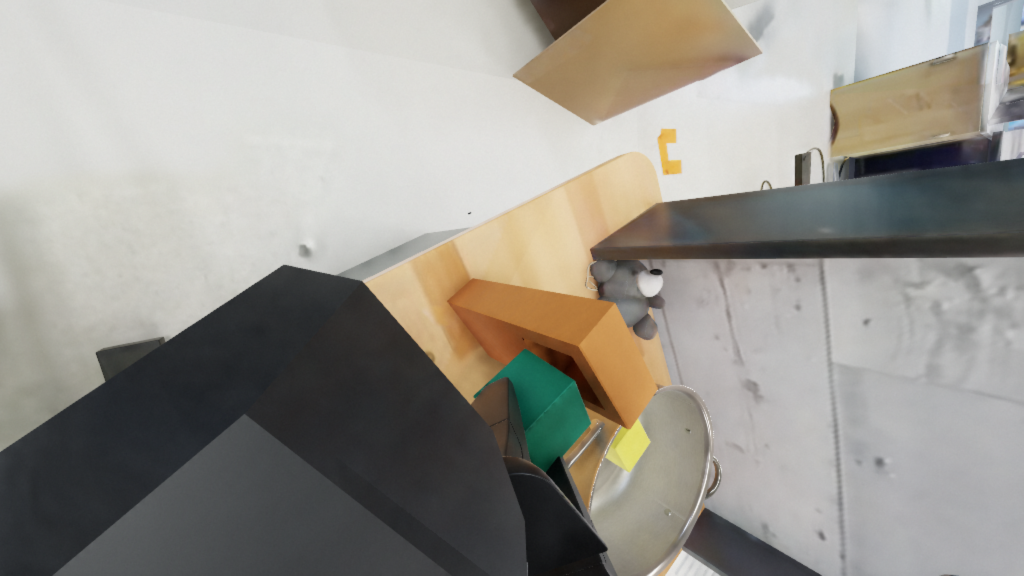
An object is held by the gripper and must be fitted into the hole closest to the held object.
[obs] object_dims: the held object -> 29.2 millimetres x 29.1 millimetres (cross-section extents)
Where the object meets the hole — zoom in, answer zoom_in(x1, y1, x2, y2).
zoom_in(470, 300, 630, 460)
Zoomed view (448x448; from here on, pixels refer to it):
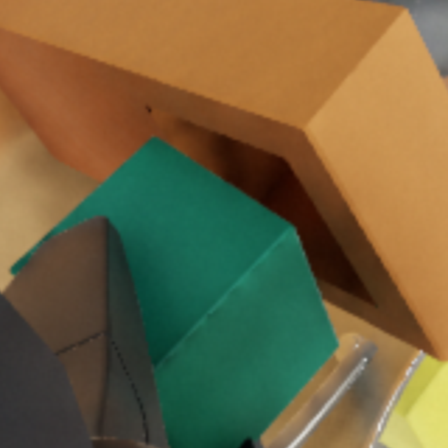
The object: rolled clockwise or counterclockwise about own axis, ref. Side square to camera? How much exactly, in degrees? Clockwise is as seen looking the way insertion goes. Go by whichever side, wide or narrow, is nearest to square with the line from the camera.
36° counterclockwise
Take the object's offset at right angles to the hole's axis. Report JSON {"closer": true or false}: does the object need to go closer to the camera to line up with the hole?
{"closer": true}
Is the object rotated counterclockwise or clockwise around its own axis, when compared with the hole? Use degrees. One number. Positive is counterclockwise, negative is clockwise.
-11
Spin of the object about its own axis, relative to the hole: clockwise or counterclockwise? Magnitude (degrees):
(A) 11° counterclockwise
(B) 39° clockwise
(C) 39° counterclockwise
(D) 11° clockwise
D
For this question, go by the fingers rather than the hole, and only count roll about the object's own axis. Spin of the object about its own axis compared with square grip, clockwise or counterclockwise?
Clockwise
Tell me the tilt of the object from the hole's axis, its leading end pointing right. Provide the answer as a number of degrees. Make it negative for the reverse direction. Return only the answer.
4
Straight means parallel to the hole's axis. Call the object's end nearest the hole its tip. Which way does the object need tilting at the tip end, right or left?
Left
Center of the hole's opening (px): (256, 202)
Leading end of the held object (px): (246, 237)
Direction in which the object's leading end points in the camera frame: [0.72, -0.59, 0.36]
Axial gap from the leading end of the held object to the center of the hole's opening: 3.0 mm
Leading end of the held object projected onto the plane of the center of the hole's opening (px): (258, 222)
